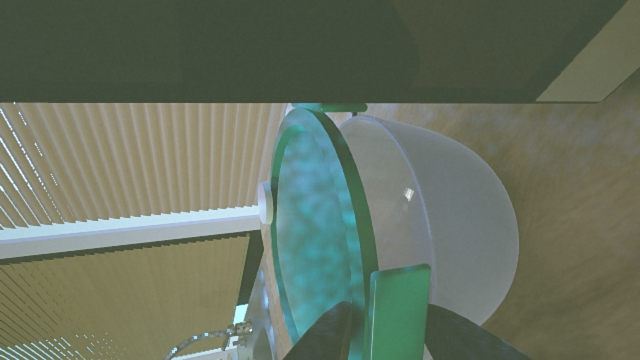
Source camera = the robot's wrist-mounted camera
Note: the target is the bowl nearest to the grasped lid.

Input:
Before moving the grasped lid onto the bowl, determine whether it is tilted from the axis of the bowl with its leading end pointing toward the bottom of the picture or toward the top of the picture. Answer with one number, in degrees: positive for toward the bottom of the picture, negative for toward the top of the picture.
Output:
0

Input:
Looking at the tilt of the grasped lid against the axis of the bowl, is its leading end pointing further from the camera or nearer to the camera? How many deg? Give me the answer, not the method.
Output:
Further, 1°

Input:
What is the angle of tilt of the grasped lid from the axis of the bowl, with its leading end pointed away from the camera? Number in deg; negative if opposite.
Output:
1

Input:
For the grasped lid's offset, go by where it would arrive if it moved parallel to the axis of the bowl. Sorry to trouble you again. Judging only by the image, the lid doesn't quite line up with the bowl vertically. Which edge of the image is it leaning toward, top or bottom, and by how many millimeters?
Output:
Bottom, 0.8 mm

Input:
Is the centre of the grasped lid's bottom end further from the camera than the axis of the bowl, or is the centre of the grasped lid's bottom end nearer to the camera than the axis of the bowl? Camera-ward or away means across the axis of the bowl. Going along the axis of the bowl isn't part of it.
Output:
Nearer

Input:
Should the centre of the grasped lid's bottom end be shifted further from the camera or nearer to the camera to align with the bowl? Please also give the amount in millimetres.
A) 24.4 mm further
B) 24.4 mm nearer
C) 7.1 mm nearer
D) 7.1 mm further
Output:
D
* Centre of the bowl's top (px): (359,239)
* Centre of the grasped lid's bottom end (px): (343,243)
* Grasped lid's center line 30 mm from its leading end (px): (289,250)
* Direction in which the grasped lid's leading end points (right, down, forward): [0.94, -0.07, 0.34]
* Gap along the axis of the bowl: 12.5 mm
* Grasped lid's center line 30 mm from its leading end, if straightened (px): (289,250)
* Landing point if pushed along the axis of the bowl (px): (364,240)
